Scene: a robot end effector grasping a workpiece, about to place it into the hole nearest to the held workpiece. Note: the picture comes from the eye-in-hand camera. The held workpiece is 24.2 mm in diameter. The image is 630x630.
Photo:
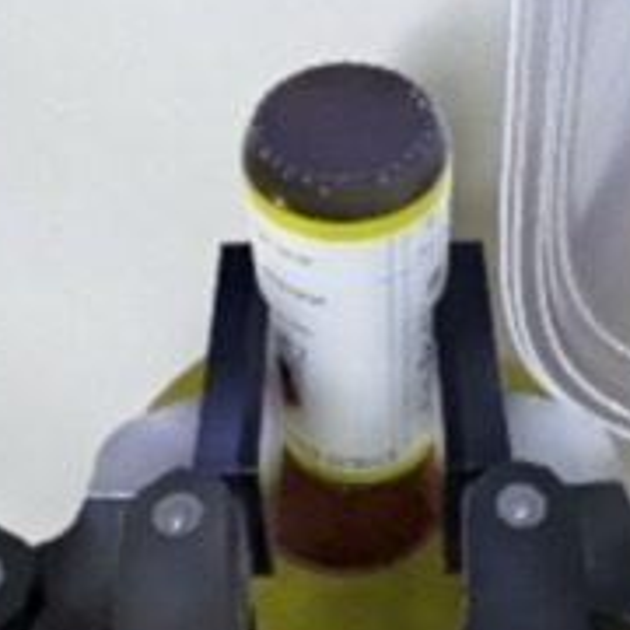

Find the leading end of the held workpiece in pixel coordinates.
(361, 448)

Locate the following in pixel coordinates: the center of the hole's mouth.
(348, 483)

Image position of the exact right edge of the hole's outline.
(442, 477)

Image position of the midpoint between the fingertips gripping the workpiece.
(355, 289)

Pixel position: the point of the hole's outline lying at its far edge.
(345, 408)

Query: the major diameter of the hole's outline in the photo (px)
189

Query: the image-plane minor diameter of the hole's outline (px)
159

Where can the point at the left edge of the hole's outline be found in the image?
(253, 489)

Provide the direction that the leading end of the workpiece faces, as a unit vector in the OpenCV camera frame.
[0.00, 0.69, 0.72]

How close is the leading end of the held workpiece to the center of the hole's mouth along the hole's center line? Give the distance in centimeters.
0.58 cm

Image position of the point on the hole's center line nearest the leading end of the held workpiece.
(347, 461)

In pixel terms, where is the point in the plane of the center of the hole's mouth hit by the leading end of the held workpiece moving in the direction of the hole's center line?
(362, 470)

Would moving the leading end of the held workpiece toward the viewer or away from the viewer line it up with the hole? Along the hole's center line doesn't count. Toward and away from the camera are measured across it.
Toward
